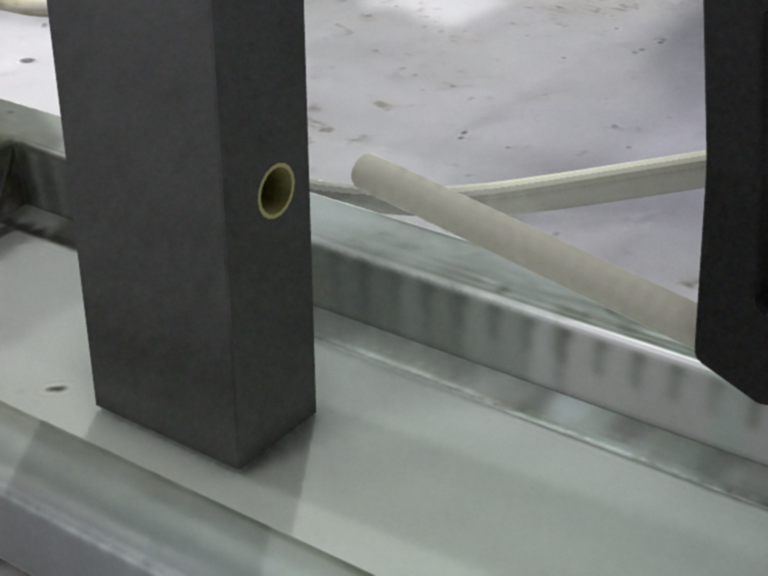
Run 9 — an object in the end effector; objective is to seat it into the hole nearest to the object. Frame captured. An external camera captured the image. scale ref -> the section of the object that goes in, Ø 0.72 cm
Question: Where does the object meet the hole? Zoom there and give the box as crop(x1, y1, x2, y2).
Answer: crop(210, 0, 520, 310)
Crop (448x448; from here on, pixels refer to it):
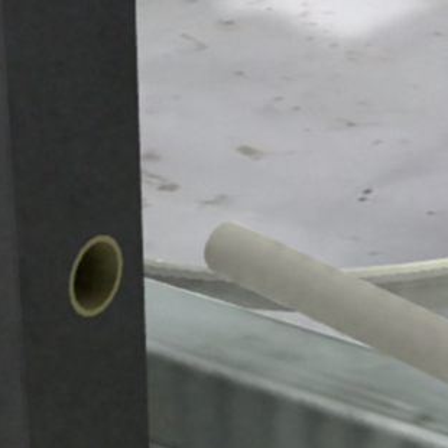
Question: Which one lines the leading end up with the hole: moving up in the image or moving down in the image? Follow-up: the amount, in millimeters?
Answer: down, 8.8 mm
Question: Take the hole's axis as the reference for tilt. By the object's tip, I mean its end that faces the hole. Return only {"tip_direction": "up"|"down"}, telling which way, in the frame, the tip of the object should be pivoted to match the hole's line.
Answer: {"tip_direction": "down"}
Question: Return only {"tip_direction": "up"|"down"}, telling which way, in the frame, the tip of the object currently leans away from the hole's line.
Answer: {"tip_direction": "up"}
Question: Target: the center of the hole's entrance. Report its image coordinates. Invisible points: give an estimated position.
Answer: [96, 276]
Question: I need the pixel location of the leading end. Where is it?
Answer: [219, 244]
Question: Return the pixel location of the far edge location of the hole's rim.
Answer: [116, 281]
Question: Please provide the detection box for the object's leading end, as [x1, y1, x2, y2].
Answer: [201, 218, 236, 269]
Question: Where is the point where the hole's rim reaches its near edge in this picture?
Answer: [75, 270]
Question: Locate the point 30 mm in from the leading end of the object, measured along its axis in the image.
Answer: [404, 331]
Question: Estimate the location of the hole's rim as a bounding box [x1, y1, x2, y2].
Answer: [73, 241, 118, 310]
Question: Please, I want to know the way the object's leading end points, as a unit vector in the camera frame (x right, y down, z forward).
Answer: [-0.77, -0.40, 0.49]
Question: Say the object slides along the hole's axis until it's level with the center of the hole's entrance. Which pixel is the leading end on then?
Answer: [114, 213]
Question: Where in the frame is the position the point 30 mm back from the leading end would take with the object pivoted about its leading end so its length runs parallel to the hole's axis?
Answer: [415, 301]
